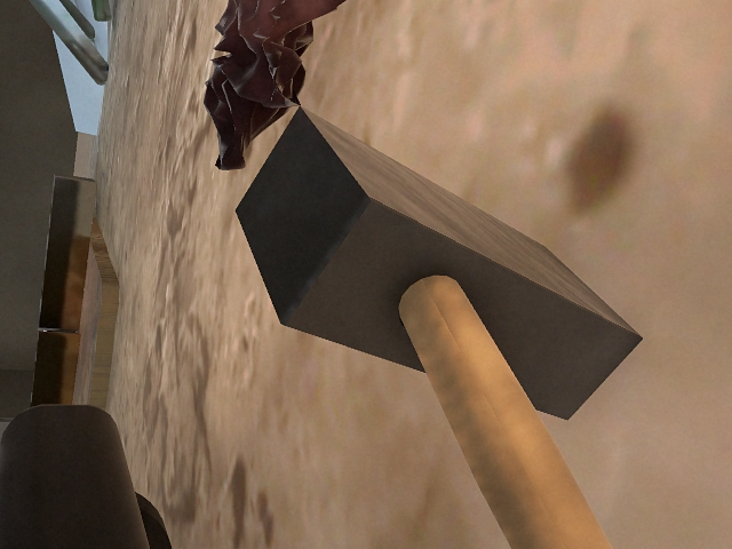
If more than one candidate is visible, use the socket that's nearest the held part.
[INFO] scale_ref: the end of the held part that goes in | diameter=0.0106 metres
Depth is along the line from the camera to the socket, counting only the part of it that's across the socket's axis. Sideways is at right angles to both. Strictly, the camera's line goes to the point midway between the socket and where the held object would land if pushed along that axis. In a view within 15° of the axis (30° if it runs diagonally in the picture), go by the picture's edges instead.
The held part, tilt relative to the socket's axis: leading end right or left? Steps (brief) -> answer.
Leading end at (430, 302)
30 mm back along its center line: (509, 450)
If it were straight, that would be at (531, 442)
The difference has a component of 22.3 px left
At about 8.05 px/mm, that's 22.3 / 8.05 = 2.8 mm
Its rear end leans asin(2.8 / 30) = 5° that way, so its leading end points right
Answer: Right
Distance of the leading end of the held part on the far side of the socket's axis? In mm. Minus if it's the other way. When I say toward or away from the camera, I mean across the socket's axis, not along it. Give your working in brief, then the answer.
Leading end at (430, 302), socket at (431, 306)
Gap along the axis ≈ 2.4 mm
Pushed straight in, it lands at (424, 293)
Its miss has a component of 14.1 px to the near side
Scale that way ≈ 4.33 px/mm
Offset = 14.1 / 4.33 = 3.3 mm
Answer: -3.3
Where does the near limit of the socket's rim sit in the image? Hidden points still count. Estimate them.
(416, 285)
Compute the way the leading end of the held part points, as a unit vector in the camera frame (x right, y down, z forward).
[-0.25, -0.58, 0.78]
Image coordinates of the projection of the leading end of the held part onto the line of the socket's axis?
(437, 315)
